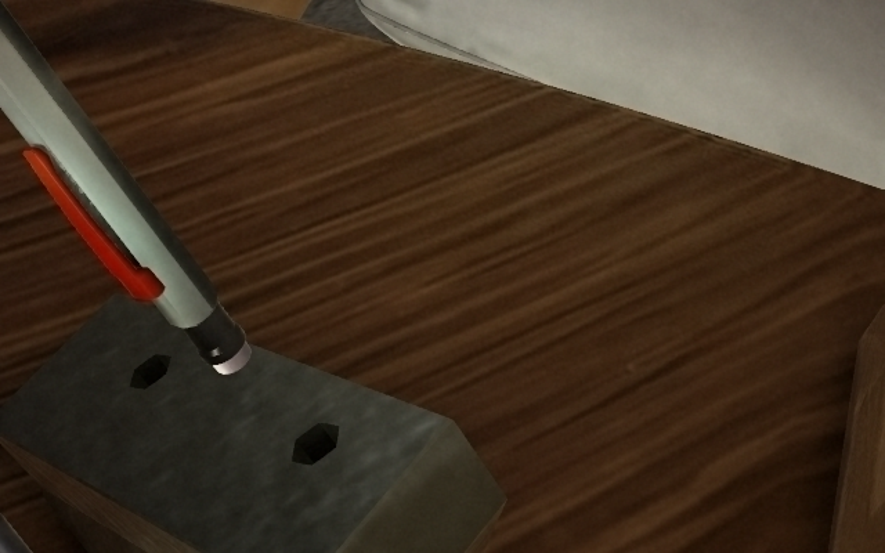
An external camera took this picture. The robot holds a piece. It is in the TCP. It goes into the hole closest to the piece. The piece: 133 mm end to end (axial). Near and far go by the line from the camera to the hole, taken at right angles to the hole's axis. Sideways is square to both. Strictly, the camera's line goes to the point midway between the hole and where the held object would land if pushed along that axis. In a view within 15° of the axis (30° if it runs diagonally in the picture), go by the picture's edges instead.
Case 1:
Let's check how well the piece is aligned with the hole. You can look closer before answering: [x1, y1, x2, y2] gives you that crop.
[70, 210, 360, 500]
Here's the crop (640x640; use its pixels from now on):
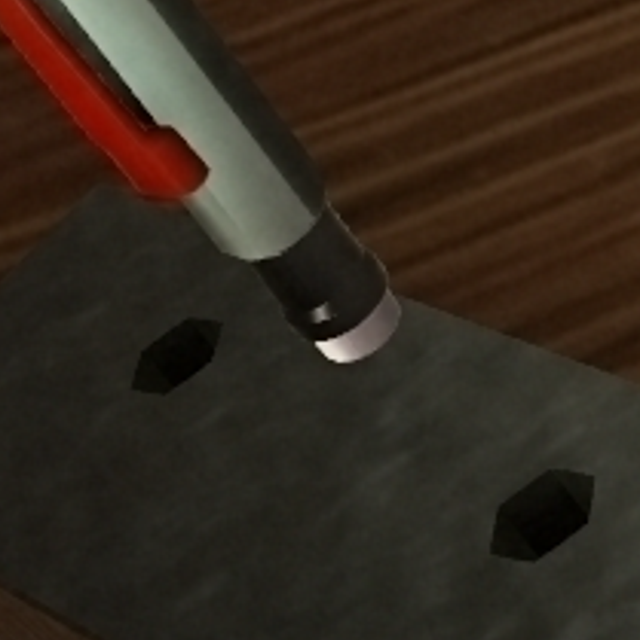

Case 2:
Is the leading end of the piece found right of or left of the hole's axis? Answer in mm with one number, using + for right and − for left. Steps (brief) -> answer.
Leading end at [364, 332], hole at [542, 514]
Gap along the axis ≈ 20.9 mm
Pushed straight in, it lands at [510, 518]
Its miss has a component of 27.2 px left
Scale that way ≈ 13.49 px/mm
Offset = 27.2 / 13.49 = 2.0 mm
So: -2.0
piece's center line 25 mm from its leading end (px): [174, 84]
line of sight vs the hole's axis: 54 degrees
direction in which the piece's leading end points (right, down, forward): [0.44, 0.70, 0.56]
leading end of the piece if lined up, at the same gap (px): [397, 328]
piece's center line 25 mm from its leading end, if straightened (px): [170, 85]
